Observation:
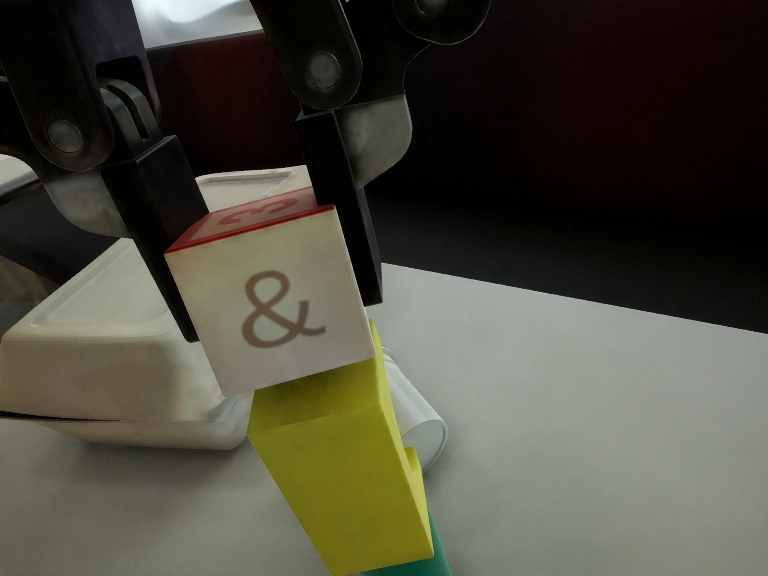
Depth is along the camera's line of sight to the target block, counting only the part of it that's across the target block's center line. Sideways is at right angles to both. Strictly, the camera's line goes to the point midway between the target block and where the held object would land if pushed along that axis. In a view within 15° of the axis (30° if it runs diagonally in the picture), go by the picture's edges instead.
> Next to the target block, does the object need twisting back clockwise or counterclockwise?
clockwise

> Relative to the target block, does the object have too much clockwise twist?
No.

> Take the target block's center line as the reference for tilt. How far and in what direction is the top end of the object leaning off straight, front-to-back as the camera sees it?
12° away from the camera

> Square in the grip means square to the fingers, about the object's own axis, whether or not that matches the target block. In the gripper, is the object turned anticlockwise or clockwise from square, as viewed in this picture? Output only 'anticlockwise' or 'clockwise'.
anticlockwise

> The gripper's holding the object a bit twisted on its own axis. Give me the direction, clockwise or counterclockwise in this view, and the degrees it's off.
Counterclockwise, 8°

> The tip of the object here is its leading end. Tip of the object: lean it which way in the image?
Right
